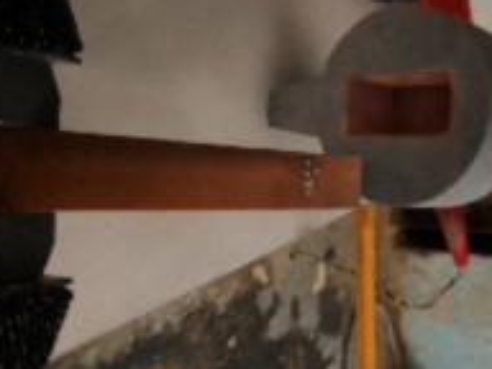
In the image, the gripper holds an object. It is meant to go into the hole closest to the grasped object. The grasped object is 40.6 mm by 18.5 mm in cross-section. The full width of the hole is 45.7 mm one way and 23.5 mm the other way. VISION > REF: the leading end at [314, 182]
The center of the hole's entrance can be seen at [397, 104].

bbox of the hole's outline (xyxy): [347, 70, 451, 135]
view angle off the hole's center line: 31 deg
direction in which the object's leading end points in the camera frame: [0.54, 0.05, 0.84]
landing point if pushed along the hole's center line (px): [354, 183]
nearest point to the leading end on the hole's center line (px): [359, 96]

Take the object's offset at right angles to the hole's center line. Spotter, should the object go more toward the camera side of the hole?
Yes

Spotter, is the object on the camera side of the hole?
No

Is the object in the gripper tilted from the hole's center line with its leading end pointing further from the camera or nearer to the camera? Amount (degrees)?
3 deg further
